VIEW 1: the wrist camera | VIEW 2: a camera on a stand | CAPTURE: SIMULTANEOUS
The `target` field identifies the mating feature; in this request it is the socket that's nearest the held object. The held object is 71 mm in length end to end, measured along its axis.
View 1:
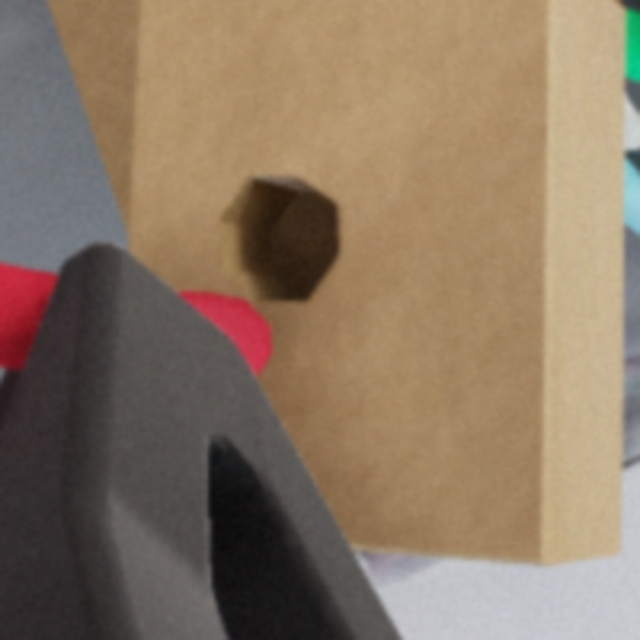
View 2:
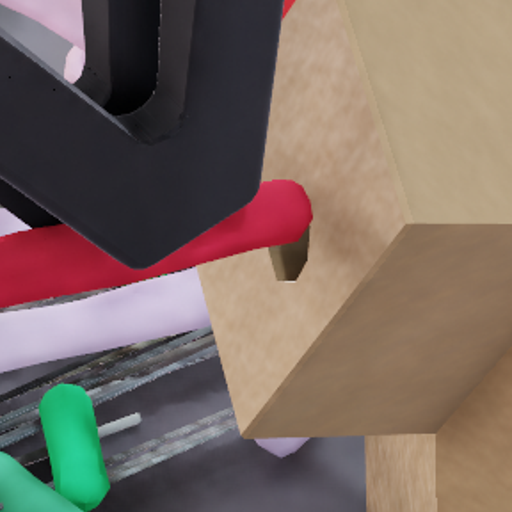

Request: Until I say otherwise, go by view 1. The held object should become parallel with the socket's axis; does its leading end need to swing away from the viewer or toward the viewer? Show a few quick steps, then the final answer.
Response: If it were straight, the held object would be seen about 20° from end-on
It's seen about 31° from end-on
Its back end leans 31 - 20 = 11° away from the viewer, so its leading end points toward the viewer
Final answer: Away
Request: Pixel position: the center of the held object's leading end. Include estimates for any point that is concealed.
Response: x=249, y=343
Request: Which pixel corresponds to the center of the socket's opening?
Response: x=278, y=237
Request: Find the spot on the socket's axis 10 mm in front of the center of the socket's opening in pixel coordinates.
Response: x=228, y=225
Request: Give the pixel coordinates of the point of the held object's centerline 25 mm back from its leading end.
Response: x=42, y=307
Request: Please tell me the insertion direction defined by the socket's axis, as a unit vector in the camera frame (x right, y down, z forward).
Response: [0.42, 0.20, 0.89]
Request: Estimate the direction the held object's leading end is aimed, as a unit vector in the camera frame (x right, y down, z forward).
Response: [0.57, 0.23, 0.79]
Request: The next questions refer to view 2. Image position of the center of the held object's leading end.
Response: x=303, y=206
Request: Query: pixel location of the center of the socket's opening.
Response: x=287, y=237
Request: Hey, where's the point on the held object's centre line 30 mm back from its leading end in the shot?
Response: x=29, y=260
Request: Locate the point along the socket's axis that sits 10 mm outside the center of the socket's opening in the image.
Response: x=197, y=236
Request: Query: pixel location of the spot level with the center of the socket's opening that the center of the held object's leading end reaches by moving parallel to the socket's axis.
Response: x=321, y=206
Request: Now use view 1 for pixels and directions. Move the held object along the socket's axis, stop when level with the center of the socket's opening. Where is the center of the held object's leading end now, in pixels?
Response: x=258, y=344
